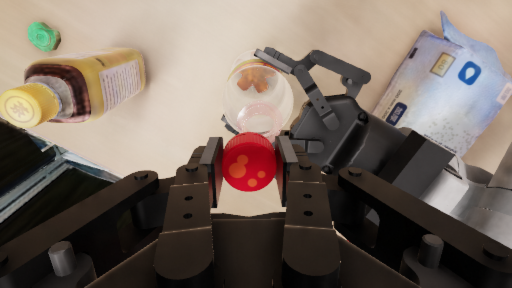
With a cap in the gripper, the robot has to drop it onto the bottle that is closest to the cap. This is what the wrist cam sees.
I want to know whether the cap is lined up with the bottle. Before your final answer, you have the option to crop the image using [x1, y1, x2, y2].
[200, 110, 300, 210]
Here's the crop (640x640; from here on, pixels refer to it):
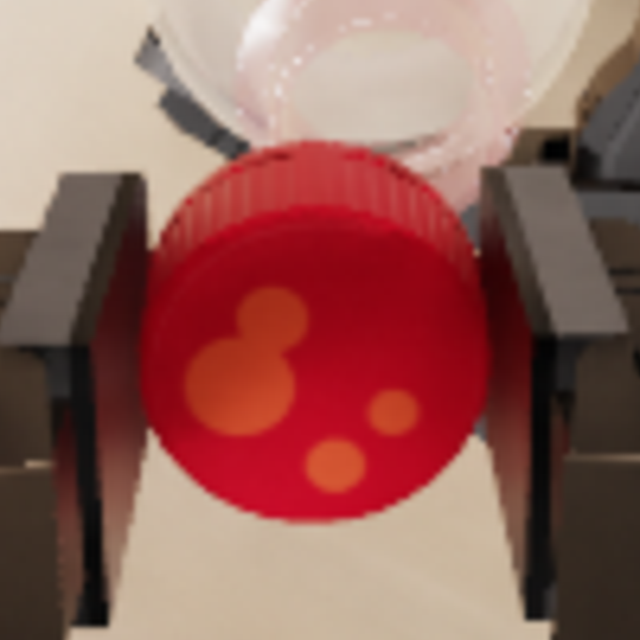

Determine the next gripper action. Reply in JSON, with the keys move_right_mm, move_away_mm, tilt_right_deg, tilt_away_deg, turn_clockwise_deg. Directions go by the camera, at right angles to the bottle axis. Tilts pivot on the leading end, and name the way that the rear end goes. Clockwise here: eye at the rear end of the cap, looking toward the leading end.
{"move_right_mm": 8.5, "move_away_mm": -2.8, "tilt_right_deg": 0, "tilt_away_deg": 1, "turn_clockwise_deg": 0}

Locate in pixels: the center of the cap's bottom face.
[313, 296]

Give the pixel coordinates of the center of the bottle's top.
[387, 131]

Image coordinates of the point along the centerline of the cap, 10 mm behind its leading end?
[315, 346]

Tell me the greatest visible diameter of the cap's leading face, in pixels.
333

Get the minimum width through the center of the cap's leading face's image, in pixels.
302

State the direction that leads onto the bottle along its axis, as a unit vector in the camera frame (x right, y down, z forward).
[-0.04, -0.38, 0.92]

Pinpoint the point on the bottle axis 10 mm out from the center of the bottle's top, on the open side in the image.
[392, 165]

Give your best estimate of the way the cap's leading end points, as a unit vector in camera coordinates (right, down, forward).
[-0.04, -0.37, 0.93]

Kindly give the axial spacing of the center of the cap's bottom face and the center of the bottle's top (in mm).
33

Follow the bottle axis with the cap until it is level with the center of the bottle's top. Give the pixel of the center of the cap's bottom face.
[308, 163]
